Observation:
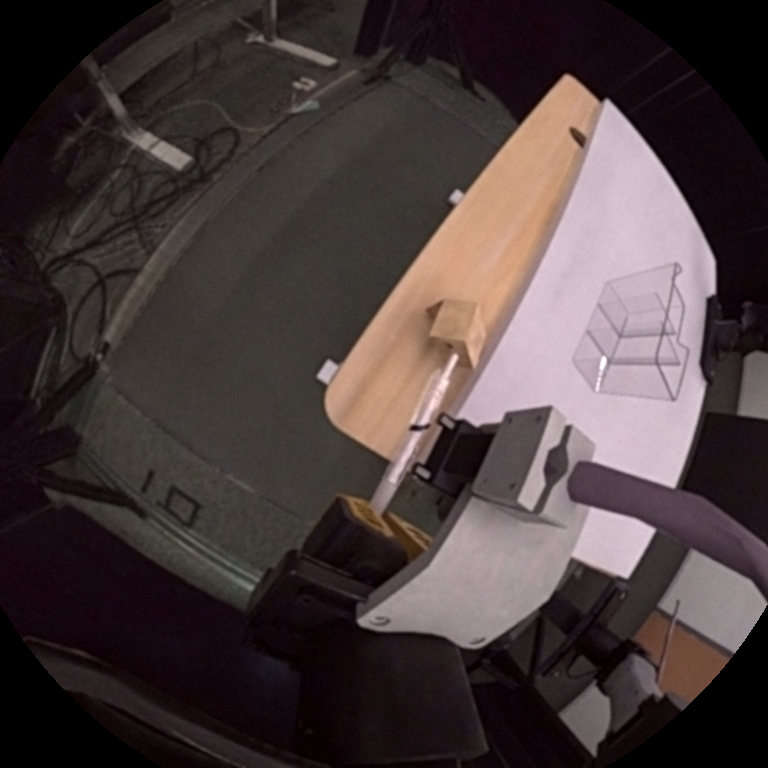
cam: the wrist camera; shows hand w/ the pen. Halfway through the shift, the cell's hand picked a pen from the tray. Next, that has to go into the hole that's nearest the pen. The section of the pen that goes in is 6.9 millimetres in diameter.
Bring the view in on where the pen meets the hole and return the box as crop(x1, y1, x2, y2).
crop(410, 320, 510, 420)
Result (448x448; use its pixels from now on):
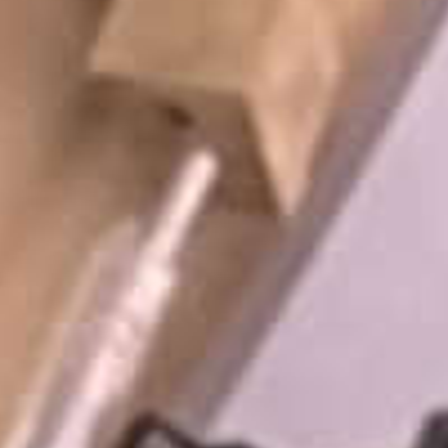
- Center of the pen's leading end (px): (206, 148)
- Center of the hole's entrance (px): (167, 112)
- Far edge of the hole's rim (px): (163, 124)
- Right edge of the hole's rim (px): (192, 122)
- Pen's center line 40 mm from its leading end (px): (95, 376)
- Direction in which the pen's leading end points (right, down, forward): [0.47, -0.84, 0.25]
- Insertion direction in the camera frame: [0.40, -0.87, 0.28]
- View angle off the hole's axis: 62°
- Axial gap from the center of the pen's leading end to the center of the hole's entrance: 2.8 mm
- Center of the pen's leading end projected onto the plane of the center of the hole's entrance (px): (212, 133)
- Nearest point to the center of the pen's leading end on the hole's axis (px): (161, 128)
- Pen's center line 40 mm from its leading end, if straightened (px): (116, 385)
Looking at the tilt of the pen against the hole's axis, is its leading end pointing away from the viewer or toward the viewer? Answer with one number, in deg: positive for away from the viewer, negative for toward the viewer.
-1
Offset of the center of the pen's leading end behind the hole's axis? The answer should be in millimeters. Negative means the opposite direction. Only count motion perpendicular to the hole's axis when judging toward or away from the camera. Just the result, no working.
0.9
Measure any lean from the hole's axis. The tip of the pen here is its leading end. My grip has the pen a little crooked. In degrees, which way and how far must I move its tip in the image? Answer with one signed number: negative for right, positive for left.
5°
